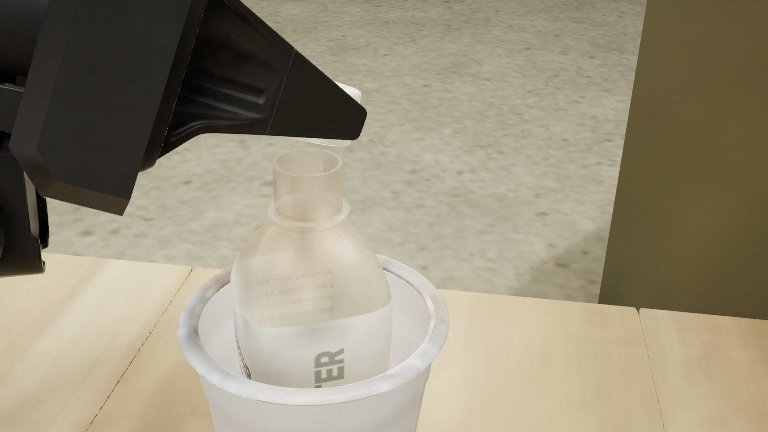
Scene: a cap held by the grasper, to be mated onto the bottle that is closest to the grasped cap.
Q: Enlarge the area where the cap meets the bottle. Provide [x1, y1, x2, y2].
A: [240, 70, 370, 200]
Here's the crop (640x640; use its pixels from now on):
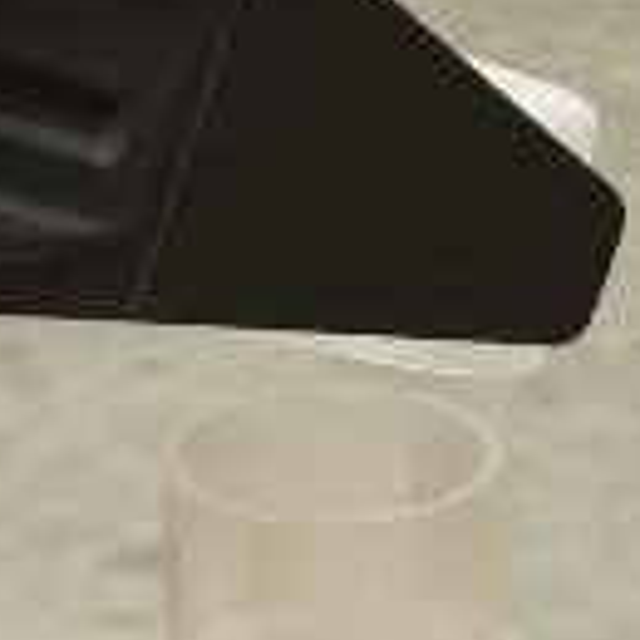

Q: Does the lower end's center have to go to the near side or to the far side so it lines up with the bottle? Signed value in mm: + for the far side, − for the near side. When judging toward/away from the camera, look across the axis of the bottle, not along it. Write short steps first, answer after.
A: Lower end at (318, 315), bottle at (332, 451)
Gap along the axis ≈ 10.4 mm
Pushed straight on, it lands at (321, 449)
Its miss has a component of 1.5 px to the far side
Scale that way ≈ 5.71 px/mm
Offset = 1.5 / 5.71 = 0.3 mm
Final answer: -0.3

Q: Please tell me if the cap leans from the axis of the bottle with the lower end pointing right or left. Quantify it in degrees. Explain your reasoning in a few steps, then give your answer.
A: Lower end at (318, 315)
10 mm back along its center line: (349, 177)
If it were straight, that would be at (314, 182)
The difference has a component of 34.4 px right
At about 14.33 px/mm, that's 34.4 / 14.33 = 2.4 mm
Its upper end leans asin(2.4 / 10) = 14° that way, so its lower end points left
Final answer: 14° left

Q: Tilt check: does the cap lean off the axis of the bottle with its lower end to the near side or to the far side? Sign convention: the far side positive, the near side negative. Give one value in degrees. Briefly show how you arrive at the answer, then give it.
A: If it were straight, the cap would be seen about 68° from end-on
It's seen about 82° from end-on
Its upper end leans 82 - 68 = 14° to the far side, so its lower end points to the near side
Final answer: -14
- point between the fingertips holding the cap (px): (544, 217)
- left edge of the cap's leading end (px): (92, 264)
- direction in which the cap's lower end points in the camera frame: [-0.24, 0.95, 0.22]
